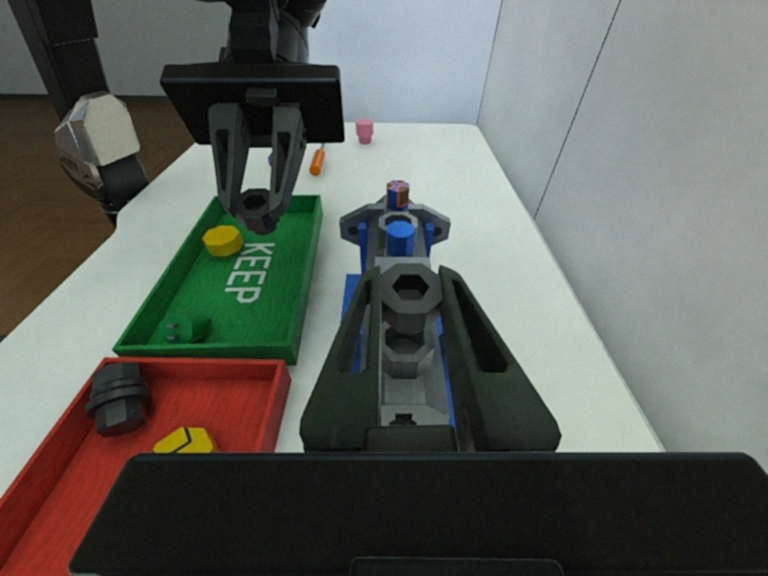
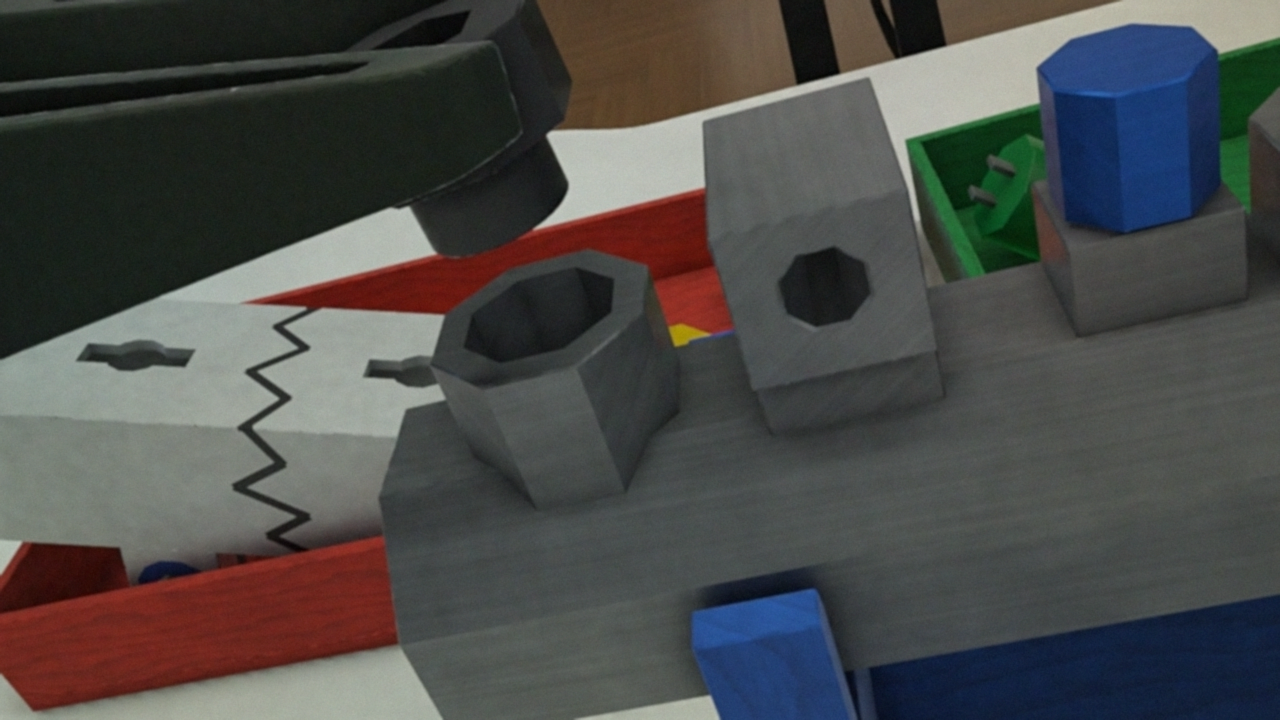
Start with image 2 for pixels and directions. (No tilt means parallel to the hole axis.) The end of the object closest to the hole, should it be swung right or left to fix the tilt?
It should be swung left.
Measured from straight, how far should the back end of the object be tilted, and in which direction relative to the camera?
2°, toward the camera
